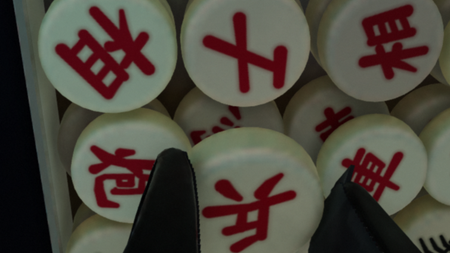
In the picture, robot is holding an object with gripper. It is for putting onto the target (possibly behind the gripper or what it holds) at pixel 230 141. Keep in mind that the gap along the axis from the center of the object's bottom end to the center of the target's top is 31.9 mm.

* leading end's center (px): (244, 185)
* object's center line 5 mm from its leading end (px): (247, 201)
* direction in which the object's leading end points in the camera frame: [-0.12, -0.54, 0.83]
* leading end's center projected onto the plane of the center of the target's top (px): (225, 110)
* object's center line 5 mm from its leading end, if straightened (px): (248, 200)

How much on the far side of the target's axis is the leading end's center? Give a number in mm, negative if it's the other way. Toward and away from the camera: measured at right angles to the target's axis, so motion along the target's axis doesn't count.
-8.2

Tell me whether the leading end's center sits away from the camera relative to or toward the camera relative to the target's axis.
toward

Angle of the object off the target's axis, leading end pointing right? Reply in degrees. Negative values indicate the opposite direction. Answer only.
3

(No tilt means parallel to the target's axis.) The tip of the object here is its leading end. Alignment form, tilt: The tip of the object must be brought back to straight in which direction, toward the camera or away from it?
The tip must be brought back 3° away from the camera.
